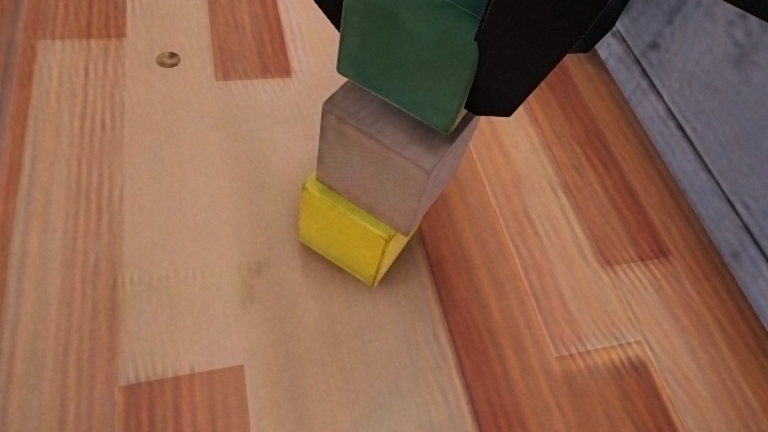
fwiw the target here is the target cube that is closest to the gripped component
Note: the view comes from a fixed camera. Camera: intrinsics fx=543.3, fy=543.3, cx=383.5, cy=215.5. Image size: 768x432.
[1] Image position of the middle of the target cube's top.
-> (409, 100)
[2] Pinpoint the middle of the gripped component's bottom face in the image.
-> (421, 68)
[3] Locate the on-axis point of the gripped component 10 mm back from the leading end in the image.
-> (432, 32)
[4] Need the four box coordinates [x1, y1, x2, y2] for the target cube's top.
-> [320, 39, 490, 170]
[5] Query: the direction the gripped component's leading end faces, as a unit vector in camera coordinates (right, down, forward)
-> [-0.16, 0.52, 0.84]
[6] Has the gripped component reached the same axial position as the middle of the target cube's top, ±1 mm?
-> No
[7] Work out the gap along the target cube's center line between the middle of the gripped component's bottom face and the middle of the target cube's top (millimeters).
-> 8.2
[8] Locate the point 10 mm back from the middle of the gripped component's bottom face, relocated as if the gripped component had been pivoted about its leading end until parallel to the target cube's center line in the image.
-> (432, 32)
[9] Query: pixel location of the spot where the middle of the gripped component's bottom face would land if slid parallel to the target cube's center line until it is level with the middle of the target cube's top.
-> (414, 94)
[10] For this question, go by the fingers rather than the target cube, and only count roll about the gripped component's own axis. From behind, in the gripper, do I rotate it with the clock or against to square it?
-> with
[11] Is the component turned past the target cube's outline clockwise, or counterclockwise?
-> counterclockwise
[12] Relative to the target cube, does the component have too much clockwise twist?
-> No.
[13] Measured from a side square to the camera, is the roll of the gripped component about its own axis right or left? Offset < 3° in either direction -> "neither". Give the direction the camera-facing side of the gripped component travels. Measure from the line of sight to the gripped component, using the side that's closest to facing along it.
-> Left
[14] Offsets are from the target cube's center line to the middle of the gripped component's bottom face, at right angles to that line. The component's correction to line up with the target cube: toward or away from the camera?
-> Toward
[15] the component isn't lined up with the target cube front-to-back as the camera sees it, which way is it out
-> back, away from the camera
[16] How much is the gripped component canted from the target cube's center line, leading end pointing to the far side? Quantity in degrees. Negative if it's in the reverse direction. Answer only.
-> +1
